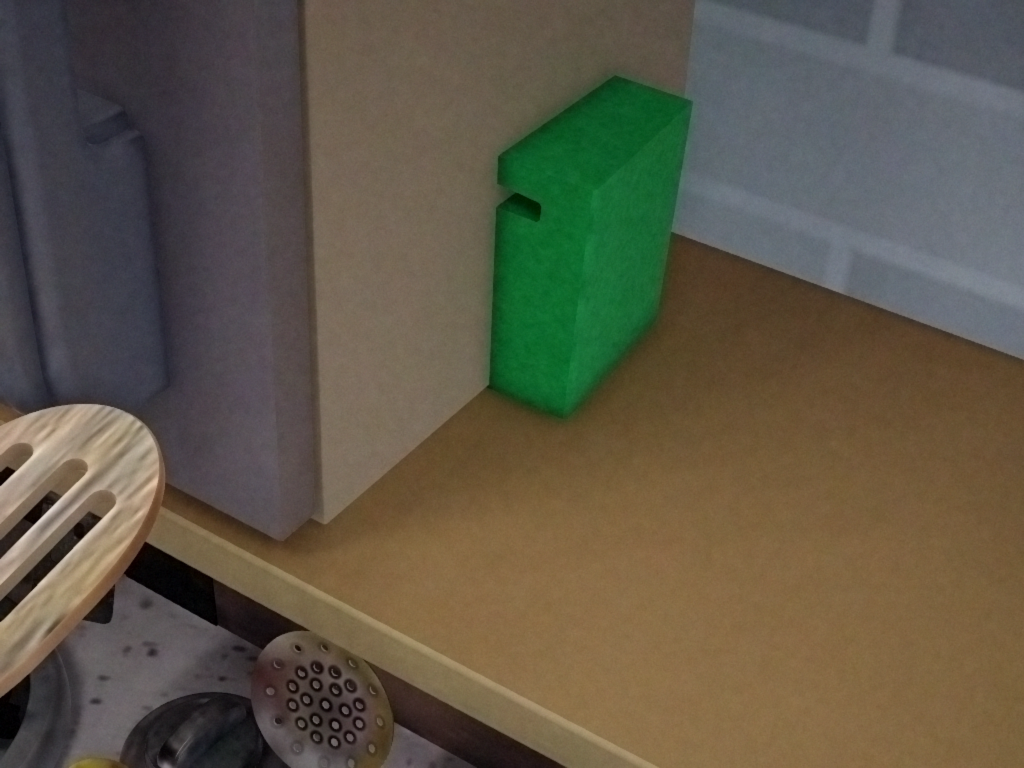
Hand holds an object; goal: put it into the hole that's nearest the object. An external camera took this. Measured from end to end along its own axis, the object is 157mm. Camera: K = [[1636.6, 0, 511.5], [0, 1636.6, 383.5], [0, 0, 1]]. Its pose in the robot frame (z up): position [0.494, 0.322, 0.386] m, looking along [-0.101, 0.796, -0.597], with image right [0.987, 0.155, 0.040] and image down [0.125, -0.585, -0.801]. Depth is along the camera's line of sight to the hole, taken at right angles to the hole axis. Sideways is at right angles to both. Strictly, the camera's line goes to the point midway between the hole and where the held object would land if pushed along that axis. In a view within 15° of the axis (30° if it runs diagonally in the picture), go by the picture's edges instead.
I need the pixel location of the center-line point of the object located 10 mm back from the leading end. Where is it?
(81, 465)

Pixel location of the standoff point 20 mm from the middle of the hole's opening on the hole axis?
(391, 231)

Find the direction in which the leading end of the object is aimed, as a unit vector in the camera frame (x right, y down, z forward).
[0.52, -0.64, 0.57]

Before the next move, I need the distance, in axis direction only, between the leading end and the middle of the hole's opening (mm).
78.2

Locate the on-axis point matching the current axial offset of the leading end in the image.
(156, 420)

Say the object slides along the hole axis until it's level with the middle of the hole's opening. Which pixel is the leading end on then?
(431, 179)

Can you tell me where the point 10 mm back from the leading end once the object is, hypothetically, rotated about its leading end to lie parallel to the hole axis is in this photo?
(80, 456)

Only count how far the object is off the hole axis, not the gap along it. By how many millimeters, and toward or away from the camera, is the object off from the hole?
4.3 mm away from the camera.

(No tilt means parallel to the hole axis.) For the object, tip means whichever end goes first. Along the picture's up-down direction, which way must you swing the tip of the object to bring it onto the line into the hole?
Downward

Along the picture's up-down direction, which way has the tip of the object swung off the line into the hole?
Upward

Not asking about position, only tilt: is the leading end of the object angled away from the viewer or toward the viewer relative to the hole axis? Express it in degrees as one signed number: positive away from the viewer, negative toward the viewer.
-9.3

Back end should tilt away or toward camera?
toward

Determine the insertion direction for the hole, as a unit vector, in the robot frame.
[0.35, 0.94, 0.00]

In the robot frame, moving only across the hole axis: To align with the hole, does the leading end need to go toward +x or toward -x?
+x

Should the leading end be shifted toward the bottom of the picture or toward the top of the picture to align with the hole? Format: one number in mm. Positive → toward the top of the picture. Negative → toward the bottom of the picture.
-2.6

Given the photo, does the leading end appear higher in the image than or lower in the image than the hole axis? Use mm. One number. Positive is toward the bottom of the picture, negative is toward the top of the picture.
-2.6
